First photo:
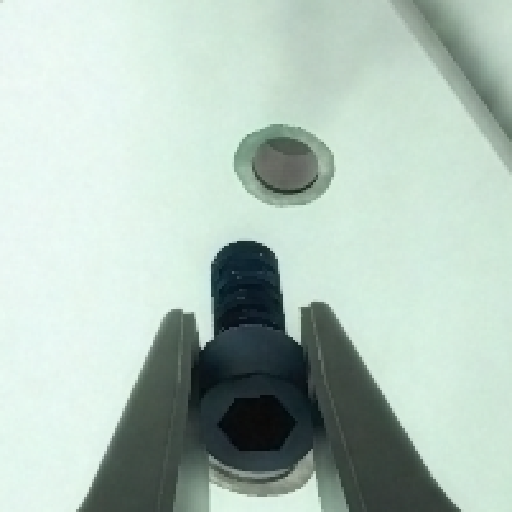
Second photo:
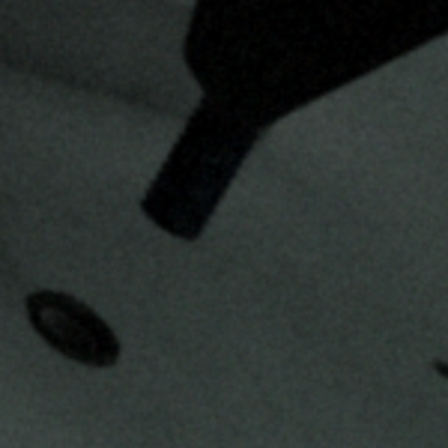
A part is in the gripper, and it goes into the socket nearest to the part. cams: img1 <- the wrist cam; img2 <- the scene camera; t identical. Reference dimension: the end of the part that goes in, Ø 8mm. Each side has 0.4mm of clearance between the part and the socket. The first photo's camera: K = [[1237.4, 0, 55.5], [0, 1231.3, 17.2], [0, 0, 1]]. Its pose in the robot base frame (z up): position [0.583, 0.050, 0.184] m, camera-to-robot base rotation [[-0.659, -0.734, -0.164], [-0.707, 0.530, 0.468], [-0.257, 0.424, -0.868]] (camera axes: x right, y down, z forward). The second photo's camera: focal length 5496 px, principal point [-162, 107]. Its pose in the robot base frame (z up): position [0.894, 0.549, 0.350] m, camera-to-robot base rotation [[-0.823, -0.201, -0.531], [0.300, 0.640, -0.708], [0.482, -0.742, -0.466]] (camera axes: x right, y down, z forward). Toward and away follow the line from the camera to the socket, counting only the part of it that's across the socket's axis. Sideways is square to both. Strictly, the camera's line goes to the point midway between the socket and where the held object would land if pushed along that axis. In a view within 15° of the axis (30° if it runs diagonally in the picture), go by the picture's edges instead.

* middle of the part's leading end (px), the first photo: [244, 266]
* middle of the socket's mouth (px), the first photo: [285, 166]
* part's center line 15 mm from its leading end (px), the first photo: [250, 343]
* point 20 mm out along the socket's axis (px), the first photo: [269, 254]
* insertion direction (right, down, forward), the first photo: [0.26, -0.42, 0.87]
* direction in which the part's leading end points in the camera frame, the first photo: [0.10, -0.37, 0.93]
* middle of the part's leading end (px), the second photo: [168, 221]
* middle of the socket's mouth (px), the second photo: [72, 327]
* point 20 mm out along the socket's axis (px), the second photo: [158, 202]
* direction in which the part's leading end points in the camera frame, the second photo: [-0.47, 0.83, 0.31]
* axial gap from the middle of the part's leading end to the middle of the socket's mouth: 20.1 mm
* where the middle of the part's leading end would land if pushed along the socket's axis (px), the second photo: [80, 346]
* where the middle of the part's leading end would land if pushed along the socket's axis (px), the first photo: [263, 177]
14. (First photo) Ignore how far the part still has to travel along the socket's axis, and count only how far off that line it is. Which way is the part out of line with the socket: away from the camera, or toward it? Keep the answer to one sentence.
It is out of line away from the camera.
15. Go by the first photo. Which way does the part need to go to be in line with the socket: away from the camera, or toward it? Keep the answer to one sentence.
It needs to go toward the camera.
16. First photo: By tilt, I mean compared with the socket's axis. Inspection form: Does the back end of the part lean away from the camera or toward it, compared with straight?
The back end leans 5° toward the camera.
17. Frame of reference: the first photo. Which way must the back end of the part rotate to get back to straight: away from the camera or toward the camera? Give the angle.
Away from the camera, 5°
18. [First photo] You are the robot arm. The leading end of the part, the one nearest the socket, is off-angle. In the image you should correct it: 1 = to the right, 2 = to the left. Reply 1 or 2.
1
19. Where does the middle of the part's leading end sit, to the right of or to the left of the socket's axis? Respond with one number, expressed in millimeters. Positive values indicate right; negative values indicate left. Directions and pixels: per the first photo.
-2.5
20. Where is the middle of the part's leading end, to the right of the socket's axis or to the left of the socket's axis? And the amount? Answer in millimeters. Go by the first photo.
left, 2.5 mm
